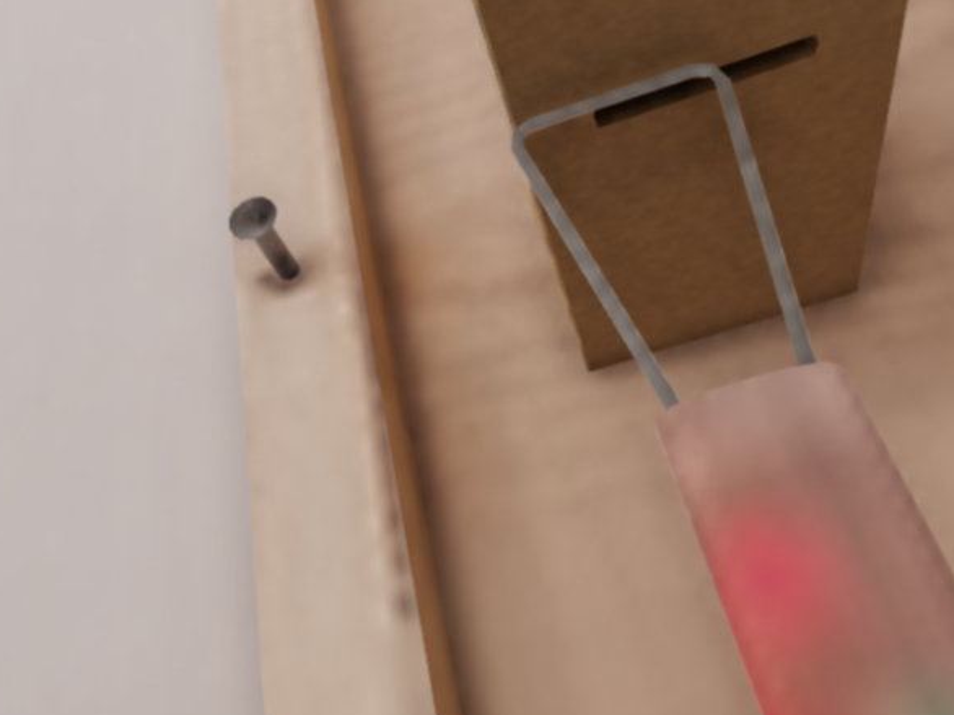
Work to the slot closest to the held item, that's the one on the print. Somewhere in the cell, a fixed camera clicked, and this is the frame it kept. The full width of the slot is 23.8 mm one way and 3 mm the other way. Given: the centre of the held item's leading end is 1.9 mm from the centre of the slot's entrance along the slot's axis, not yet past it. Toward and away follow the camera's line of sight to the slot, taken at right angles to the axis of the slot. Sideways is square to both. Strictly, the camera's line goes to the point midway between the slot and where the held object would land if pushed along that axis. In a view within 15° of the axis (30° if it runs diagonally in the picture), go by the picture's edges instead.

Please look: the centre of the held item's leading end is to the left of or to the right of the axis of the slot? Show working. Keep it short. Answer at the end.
Leading end at (608, 93), slot at (704, 82)
Gap along the axis ≈ 1.9 mm
Pushed straight in, it lands at (602, 81)
Its miss has a component of 89.8 px to the left
Scale that way ≈ 10.23 px/mm
Offset = 89.8 / 10.23 = 8.8 mm
So: left

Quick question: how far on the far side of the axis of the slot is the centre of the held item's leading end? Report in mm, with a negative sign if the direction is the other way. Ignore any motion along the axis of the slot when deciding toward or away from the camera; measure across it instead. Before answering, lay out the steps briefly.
Leading end at (608, 93), slot at (704, 82)
Gap along the axis ≈ 1.9 mm
Pushed straight in, it lands at (602, 81)
Its miss has a component of 47.5 px nearer to the camera
Scale that way ≈ 6.45 px/mm
Offset = 47.5 / 6.45 = 7.4 mm
So: -7.4

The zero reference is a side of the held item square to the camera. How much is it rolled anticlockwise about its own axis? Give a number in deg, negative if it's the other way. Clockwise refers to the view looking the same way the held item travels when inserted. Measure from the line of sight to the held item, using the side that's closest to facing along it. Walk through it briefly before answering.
Across its leading end, its midline runs from (510, 126) to (709, 59)
Square to the camera, that would run from (515, 136) to (707, 47)
So it's rolled about 10° clockwise
So: -10
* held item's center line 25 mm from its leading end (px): (699, 297)
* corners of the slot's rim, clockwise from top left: (591, 110), (819, 32), (817, 54), (595, 129)
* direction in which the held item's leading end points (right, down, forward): [-0.17, -0.78, 0.60]
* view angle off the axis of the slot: 50°
